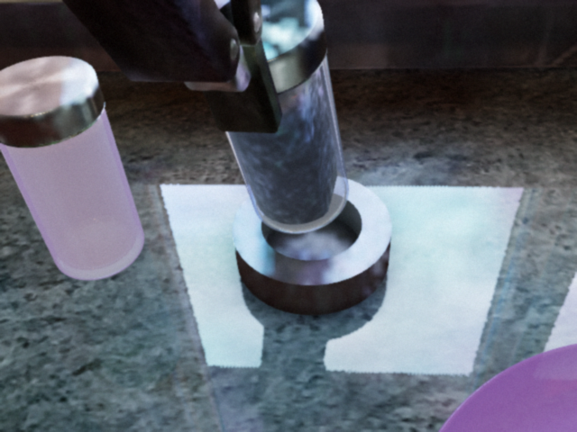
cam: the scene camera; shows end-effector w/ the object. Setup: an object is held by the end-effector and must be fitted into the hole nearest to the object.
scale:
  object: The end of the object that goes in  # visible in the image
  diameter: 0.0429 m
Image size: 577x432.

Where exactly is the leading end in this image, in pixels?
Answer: [301, 197]

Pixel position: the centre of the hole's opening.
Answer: [311, 223]

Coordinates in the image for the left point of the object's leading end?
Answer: [256, 203]

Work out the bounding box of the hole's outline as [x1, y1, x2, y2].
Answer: [261, 190, 362, 260]

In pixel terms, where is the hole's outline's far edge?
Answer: [309, 190]

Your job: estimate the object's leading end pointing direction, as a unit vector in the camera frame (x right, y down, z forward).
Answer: [0.19, 0.60, 0.78]

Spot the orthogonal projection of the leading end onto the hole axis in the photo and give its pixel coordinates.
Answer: [310, 210]

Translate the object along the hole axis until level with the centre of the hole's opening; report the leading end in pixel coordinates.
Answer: [302, 210]

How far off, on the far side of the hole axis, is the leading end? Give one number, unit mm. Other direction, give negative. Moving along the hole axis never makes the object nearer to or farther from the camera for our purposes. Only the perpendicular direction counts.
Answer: 8

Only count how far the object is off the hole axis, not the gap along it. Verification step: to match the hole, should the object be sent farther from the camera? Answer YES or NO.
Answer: NO

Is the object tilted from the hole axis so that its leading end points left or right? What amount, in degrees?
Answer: right, 8°

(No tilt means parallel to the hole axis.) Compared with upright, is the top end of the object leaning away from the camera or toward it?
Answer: toward

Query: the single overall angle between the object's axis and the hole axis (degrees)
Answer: 12°
